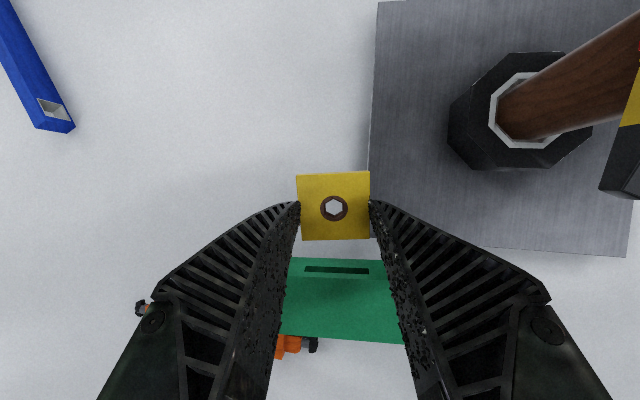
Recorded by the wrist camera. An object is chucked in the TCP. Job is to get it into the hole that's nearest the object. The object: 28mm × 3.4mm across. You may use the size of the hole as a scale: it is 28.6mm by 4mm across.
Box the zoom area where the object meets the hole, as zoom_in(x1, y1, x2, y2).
zoom_in(250, 160, 400, 310)
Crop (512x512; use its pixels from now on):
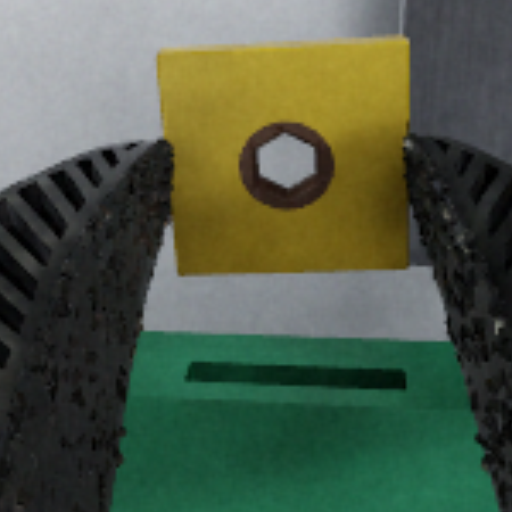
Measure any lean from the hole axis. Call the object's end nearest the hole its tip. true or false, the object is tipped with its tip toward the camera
true
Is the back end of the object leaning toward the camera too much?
No
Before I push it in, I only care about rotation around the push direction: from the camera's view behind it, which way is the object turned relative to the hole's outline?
Counterclockwise
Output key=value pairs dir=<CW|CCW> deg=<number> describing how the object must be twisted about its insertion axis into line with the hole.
dir=CW deg=5
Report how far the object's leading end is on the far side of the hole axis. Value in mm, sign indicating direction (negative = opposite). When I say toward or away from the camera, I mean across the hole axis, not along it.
-0.2
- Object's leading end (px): (291, 267)
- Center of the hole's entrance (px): (294, 375)
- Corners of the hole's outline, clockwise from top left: (190, 361), (405, 369), (406, 390), (184, 381)
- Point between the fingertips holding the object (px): (285, 132)
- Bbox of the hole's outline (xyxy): [184, 361, 406, 390]
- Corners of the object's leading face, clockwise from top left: (180, 264), (405, 257), (408, 270), (176, 277)
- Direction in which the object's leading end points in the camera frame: [0.06, 0.94, 0.33]
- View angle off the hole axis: 51°
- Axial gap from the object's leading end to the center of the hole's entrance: 16.6 mm
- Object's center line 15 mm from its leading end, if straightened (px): (286, 156)
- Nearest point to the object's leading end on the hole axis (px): (289, 266)
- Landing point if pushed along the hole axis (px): (296, 376)
